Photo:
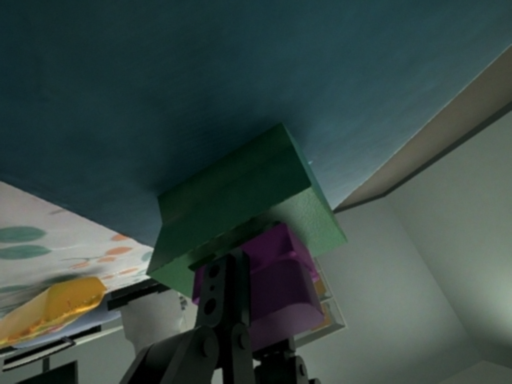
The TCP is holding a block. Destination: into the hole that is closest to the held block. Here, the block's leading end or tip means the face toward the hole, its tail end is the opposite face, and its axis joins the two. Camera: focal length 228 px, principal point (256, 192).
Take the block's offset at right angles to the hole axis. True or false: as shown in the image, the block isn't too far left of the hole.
True
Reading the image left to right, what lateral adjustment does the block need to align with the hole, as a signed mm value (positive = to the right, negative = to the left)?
-3.4 mm
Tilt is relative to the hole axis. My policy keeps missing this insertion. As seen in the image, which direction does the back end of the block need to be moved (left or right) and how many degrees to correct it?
Left, 2 degrees
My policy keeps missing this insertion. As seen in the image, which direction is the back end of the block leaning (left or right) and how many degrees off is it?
Right, 2 degrees
